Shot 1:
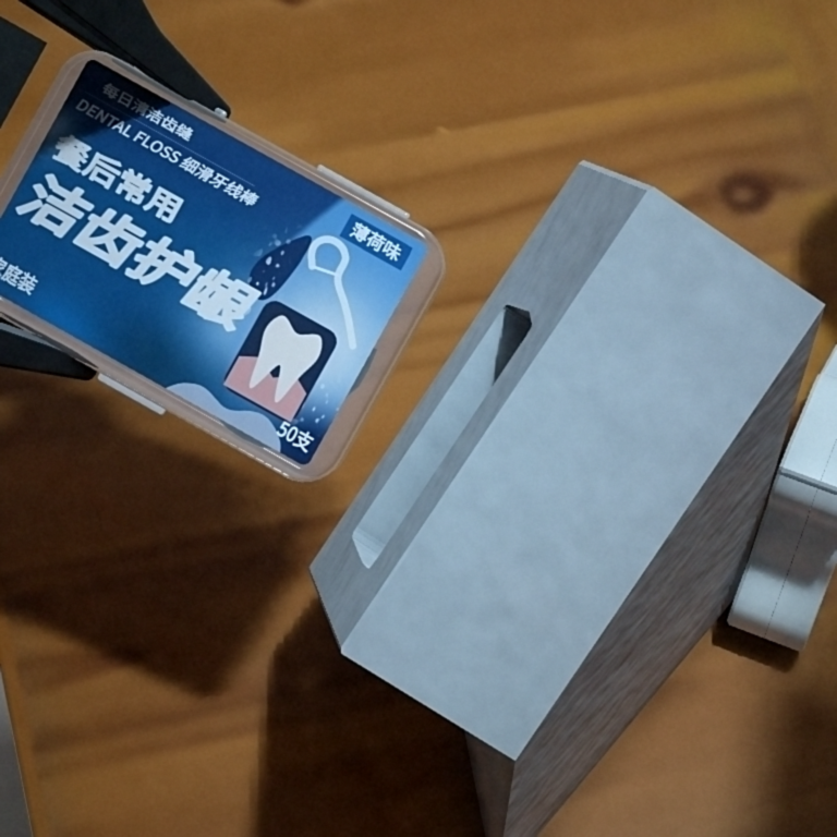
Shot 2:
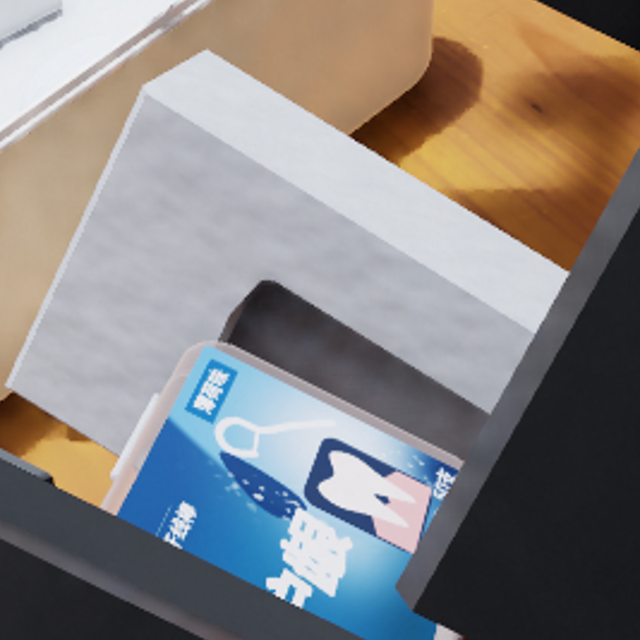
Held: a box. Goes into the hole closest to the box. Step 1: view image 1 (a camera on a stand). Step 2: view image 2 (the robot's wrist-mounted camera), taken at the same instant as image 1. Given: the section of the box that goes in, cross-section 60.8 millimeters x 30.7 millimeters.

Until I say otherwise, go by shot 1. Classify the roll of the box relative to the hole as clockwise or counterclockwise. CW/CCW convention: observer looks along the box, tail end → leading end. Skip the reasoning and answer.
counterclockwise
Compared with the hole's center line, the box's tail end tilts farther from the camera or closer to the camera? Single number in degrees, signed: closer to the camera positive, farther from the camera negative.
-14
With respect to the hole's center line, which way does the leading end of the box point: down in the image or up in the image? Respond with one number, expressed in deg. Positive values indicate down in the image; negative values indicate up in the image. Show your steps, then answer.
Leading end at (393, 371)
50 mm back along its center line: (186, 258)
If it were straight, that would be at (194, 242)
The difference has a component of 17.5 px down in the image
At about 4.77 px/mm, that's 17.5 / 4.77 = 3.7 mm
Its tail end leans asin(3.7 / 50) = 4° that way, so its leading end points up in the image
Answer: -4
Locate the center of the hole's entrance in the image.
(440, 431)
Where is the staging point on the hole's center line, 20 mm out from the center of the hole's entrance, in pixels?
(362, 381)
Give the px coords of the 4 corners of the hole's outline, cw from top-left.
(509, 298), (537, 319), (367, 572), (349, 537)
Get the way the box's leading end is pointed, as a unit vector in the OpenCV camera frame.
[0.88, 0.48, -0.04]
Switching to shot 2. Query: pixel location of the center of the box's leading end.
(311, 448)
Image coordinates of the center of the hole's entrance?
(351, 424)
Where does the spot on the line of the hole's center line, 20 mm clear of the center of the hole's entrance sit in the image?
(333, 469)
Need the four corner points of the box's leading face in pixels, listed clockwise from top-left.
(216, 331), (476, 459), (396, 554), (163, 439)
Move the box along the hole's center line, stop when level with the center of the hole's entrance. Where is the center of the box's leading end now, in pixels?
(326, 415)
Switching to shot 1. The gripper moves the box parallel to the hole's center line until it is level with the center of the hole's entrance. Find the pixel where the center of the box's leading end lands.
(453, 410)
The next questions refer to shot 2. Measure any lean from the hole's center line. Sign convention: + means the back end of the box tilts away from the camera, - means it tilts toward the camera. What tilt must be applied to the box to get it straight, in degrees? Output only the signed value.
-15
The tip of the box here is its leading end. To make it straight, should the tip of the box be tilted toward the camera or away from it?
The tip should be tilted 15° away from the camera.
